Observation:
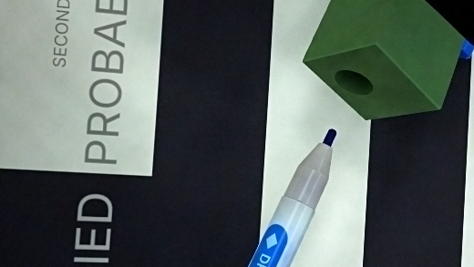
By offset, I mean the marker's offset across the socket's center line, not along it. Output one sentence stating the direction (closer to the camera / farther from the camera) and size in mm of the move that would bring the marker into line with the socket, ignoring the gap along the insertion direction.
Move it 6 mm closer to the camera.
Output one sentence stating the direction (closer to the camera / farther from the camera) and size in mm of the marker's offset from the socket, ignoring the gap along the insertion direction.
The marker is 6 mm farther from the camera.
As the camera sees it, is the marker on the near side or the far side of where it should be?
the far side
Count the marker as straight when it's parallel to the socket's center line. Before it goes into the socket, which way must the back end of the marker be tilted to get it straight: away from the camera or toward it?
The back end must be tilted 11° toward the camera.
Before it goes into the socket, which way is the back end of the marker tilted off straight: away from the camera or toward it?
The back end is tilted 11° away from the camera.
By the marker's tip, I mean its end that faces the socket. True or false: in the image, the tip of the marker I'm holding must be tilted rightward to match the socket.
False
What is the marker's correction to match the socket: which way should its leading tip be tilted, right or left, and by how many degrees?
Left, 2 degrees
